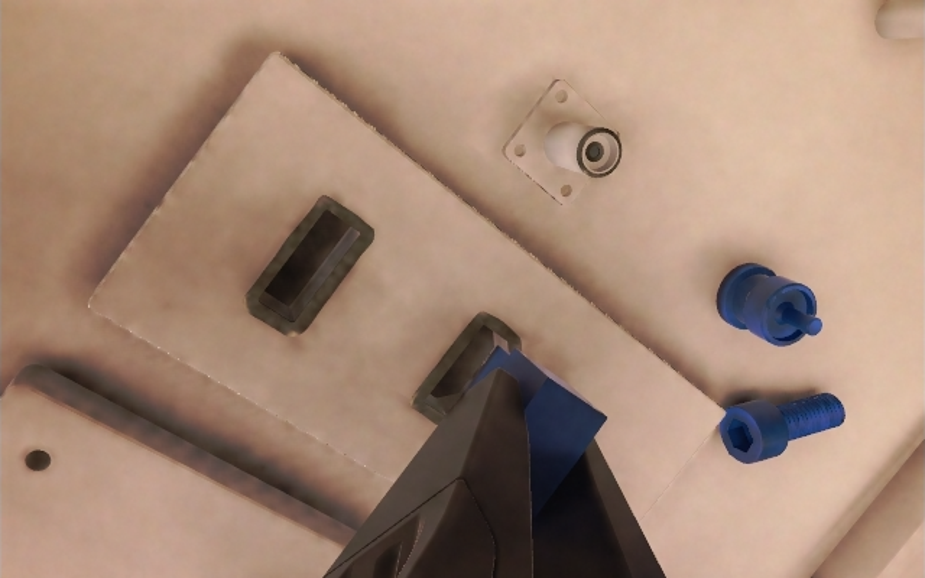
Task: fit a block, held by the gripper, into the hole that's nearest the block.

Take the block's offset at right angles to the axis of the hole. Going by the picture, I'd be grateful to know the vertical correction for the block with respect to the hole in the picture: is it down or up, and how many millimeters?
Up, 1 mm
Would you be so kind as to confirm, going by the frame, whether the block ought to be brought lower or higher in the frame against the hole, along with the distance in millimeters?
Higher, 1 mm
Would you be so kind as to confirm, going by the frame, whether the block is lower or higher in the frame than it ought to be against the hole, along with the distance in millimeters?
Lower, 1 mm
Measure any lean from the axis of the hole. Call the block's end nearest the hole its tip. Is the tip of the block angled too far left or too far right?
Too far right
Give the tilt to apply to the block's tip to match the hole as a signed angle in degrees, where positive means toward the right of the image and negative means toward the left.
-2°
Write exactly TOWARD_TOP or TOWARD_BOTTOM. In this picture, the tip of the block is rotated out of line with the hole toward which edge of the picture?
TOWARD_BOTTOM
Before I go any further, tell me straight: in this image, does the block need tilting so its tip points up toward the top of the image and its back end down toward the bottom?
Yes
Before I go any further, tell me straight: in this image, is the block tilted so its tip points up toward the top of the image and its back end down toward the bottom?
No
